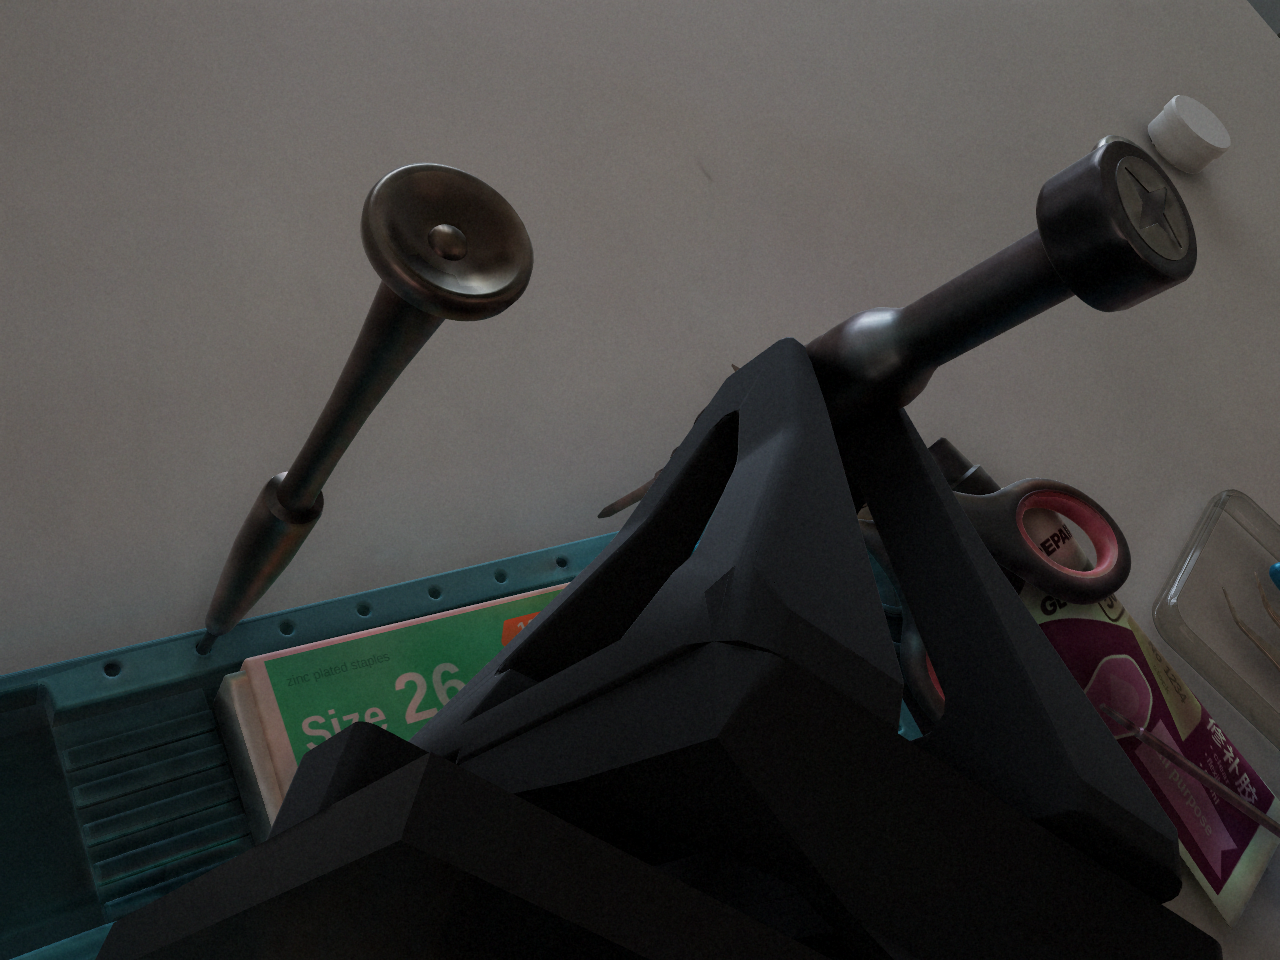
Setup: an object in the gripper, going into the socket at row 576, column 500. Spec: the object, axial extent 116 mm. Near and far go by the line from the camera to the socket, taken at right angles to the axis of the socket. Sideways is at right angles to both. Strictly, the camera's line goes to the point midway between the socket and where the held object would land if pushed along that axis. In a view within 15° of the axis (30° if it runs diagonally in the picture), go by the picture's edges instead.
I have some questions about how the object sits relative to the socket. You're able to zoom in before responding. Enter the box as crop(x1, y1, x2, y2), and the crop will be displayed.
crop(440, 440, 660, 660)
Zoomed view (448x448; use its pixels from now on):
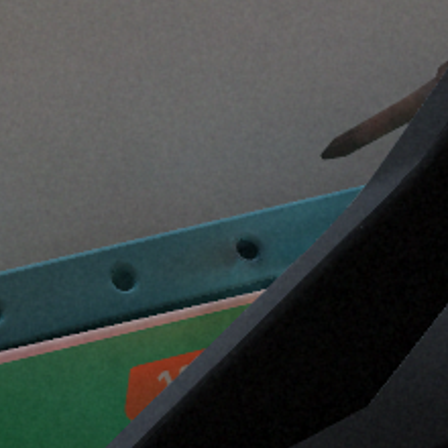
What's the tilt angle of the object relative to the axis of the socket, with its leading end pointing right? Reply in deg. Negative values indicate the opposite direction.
-13
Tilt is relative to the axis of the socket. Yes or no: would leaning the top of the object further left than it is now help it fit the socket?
yes
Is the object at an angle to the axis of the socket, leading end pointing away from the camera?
yes
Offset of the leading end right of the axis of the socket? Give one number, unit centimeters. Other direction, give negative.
0.8
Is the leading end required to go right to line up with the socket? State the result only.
no
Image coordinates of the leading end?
[323, 156]
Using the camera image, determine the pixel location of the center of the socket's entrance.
[124, 278]
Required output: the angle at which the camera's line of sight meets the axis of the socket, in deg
34 deg
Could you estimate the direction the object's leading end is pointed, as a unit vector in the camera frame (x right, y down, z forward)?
[-0.56, 0.32, 0.76]
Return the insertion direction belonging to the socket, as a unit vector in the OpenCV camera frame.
[-0.43, 0.51, 0.74]
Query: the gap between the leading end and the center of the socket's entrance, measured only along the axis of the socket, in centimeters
3.1 cm
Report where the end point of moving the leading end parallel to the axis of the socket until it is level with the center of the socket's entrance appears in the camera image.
[200, 303]
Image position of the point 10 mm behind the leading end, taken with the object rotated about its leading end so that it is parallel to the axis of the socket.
[369, 101]
